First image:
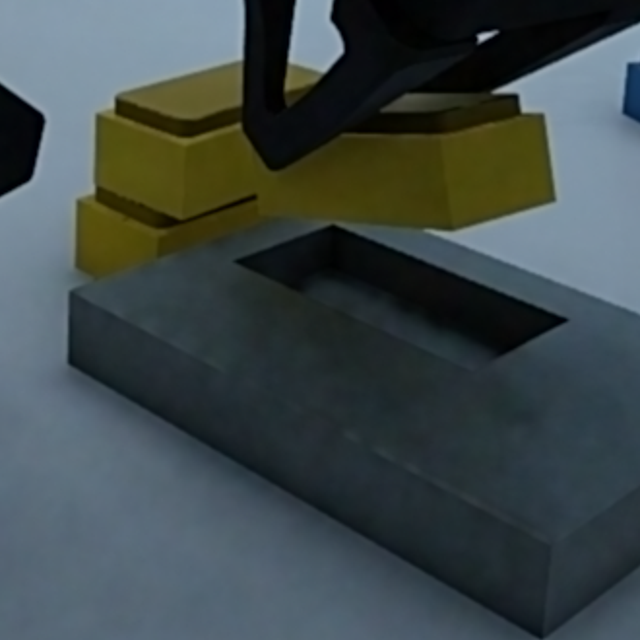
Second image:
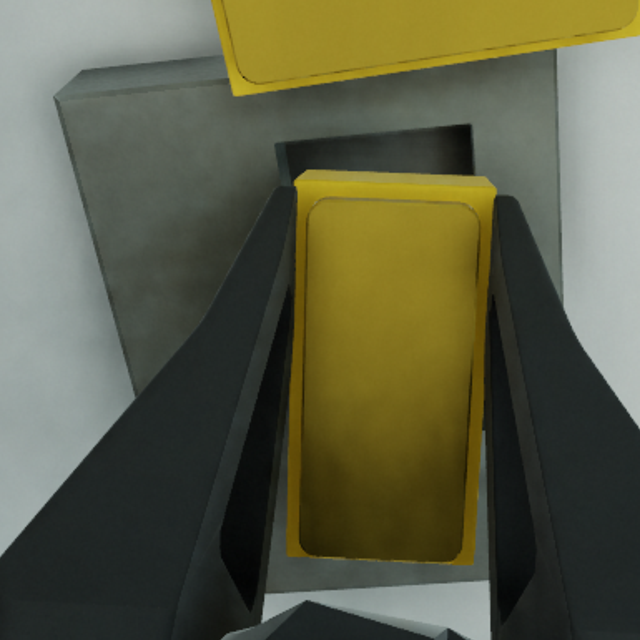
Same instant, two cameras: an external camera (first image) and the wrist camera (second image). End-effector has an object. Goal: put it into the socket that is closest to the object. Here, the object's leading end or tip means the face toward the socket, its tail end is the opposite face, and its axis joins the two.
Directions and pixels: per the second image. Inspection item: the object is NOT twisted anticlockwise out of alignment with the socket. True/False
True
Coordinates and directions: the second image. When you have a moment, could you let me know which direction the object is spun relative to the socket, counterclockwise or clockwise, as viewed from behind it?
Clockwise
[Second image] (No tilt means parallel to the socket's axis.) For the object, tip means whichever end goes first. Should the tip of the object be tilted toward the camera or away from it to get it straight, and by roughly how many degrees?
Toward the camera, 17°
